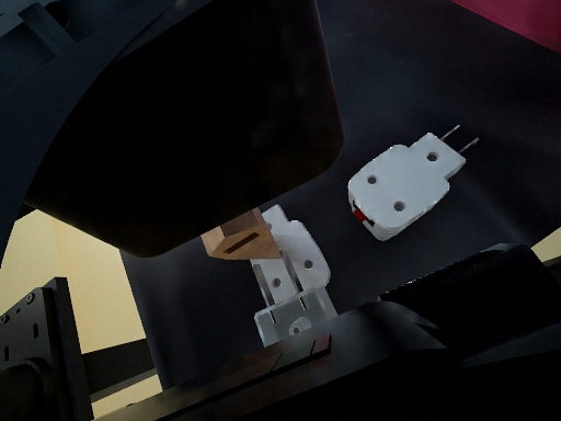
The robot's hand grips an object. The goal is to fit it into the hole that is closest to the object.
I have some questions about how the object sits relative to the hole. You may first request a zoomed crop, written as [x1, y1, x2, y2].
[200, 200, 340, 340]
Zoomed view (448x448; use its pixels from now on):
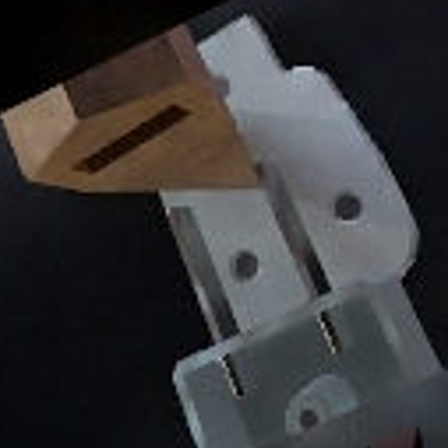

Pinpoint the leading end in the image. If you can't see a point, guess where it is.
(220, 186)

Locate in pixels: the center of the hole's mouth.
(131, 140)

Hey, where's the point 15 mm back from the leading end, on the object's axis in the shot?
(269, 306)

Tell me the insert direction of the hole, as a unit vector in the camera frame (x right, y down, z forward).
[-0.45, -0.80, 0.40]

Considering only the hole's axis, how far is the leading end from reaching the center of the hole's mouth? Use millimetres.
8.5 mm

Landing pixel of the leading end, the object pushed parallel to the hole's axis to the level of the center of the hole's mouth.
(191, 127)

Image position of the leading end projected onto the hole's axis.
(160, 204)

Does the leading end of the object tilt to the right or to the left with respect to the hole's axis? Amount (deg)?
4° right

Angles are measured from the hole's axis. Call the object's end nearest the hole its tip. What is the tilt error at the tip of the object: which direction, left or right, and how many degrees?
Right, 4°

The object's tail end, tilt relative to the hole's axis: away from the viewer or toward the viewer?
away

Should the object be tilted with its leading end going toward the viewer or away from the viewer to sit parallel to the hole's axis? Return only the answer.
away

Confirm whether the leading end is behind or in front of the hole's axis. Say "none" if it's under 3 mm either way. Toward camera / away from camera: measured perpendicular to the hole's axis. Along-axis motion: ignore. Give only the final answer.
behind

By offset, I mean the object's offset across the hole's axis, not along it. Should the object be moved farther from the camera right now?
No
